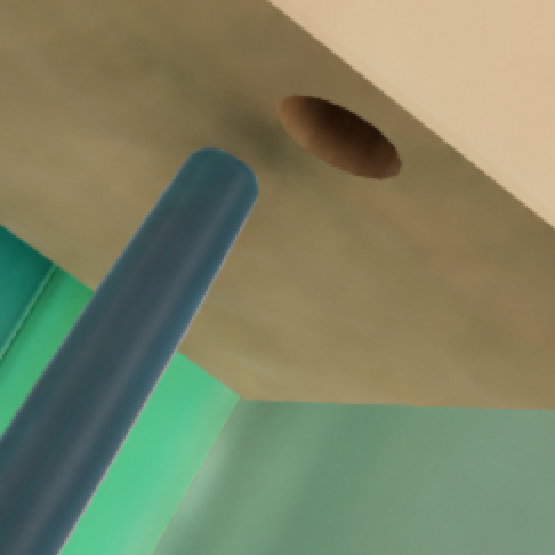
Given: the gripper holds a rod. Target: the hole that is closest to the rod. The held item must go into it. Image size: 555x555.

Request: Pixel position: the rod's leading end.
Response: (231, 162)
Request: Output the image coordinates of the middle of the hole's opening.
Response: (338, 138)
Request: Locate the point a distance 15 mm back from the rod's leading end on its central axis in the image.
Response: (112, 358)
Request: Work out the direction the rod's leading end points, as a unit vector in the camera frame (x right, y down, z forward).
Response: [0.52, -0.83, 0.20]
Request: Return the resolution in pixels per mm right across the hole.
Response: 16.5
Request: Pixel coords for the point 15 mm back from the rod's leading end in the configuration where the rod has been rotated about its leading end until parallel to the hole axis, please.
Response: (111, 357)
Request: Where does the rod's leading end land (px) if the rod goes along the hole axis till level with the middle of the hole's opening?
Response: (256, 122)
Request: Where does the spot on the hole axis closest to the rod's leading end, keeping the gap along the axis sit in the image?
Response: (312, 180)
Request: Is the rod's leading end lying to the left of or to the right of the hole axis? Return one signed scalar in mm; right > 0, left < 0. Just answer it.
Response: -4.9
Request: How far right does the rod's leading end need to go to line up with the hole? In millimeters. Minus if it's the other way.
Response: 4.9
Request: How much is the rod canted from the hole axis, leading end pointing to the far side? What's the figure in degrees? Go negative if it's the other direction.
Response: 0
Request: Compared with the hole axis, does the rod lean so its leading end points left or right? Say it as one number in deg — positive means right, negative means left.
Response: 0
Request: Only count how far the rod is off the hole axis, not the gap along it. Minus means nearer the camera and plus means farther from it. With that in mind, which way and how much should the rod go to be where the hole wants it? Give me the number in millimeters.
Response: -4.2 mm
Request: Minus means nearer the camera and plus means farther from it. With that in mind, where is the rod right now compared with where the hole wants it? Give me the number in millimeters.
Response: +4.2 mm
